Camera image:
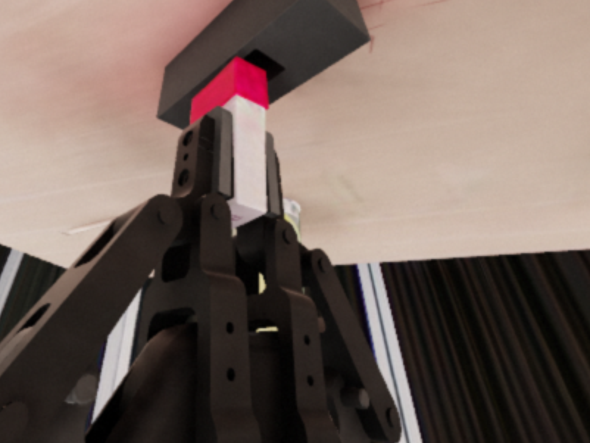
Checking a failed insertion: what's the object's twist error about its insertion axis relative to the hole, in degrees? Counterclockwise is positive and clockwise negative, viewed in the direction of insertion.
6°
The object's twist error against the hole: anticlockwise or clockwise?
The twist error is anticlockwise.
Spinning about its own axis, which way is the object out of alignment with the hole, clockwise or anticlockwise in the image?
It's out anticlockwise.
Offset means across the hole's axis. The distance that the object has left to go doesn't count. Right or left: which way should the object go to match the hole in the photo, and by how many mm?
Right, 6.7 mm
